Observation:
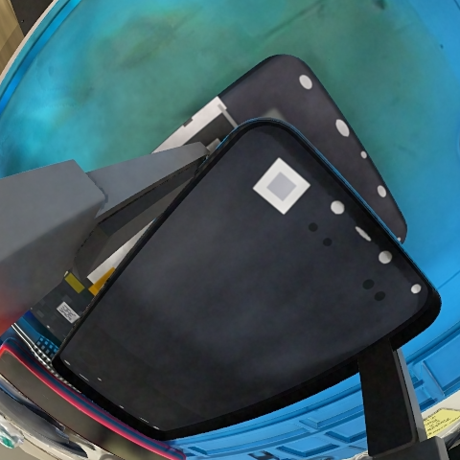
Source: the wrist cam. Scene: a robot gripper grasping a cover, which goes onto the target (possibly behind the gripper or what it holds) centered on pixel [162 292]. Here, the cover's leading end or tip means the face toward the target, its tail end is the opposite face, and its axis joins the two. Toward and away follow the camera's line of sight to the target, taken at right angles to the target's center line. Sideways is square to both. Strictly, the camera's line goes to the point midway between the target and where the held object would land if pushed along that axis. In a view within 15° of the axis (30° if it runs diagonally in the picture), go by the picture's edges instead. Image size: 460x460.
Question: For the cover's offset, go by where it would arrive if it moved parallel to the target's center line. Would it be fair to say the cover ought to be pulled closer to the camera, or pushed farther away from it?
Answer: pulled
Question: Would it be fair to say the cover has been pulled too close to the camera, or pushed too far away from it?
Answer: pushed
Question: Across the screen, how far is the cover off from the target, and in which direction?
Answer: 14.4 mm to the right
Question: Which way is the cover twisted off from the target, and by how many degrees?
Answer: Counterclockwise, 8°
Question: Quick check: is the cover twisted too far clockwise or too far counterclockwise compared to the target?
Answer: counterclockwise
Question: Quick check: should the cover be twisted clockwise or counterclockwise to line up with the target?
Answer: clockwise
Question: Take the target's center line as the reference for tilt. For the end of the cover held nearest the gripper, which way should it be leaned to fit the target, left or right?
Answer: right
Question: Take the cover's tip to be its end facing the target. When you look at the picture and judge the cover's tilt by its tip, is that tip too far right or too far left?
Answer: The tip is too far right.
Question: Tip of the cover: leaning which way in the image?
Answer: Right
